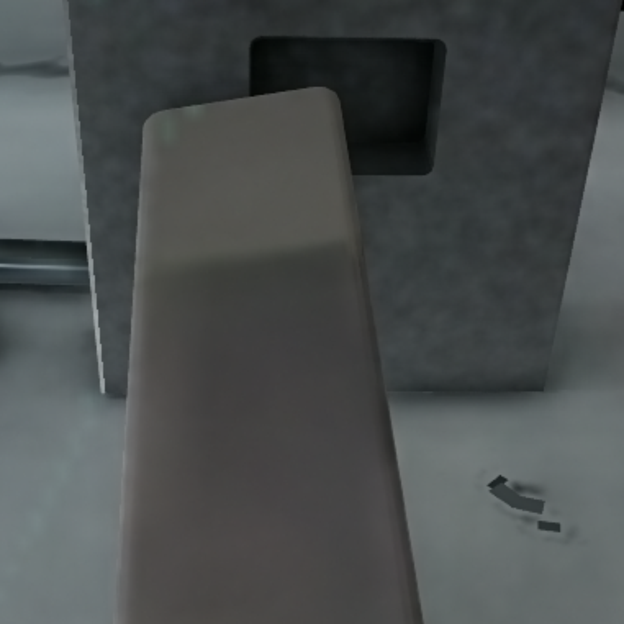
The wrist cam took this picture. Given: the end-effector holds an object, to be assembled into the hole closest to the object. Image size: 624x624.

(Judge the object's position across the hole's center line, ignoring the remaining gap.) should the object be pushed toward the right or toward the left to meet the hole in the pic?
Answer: toward the right
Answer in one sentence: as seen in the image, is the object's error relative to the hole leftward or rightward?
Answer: Its error is leftward.
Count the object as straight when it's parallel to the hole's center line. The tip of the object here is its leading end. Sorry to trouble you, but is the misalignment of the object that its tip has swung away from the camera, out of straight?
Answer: No
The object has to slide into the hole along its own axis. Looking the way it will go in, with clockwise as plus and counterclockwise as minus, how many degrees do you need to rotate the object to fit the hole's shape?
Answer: +10.3°
